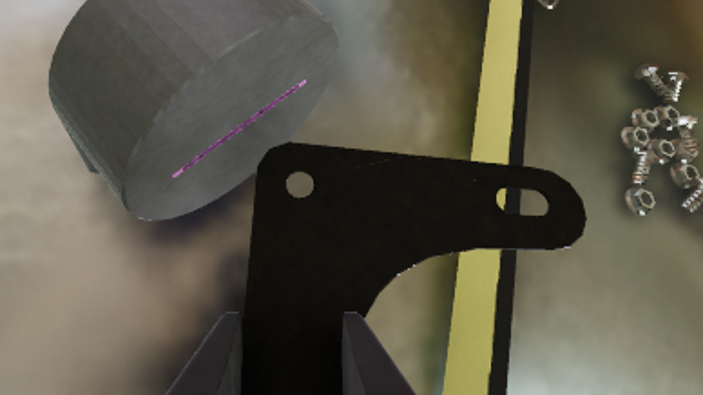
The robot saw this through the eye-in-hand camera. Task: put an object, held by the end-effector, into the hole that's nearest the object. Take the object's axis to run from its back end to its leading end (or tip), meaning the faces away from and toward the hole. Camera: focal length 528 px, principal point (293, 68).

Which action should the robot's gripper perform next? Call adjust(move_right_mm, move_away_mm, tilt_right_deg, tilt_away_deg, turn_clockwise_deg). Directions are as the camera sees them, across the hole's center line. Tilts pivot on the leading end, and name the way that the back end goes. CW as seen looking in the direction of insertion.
adjust(-0.3, 0.5, 1, 0, 0)
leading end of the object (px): (268, 149)
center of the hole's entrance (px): (244, 124)
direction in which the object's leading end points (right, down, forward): [-0.65, -0.64, 0.40]
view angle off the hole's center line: 67 degrees
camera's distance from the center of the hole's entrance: 13.2 cm
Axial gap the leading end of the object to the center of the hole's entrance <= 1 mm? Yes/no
no
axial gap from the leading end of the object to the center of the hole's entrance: 9.3 mm
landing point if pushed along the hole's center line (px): (244, 123)
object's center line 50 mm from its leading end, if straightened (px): (429, 321)
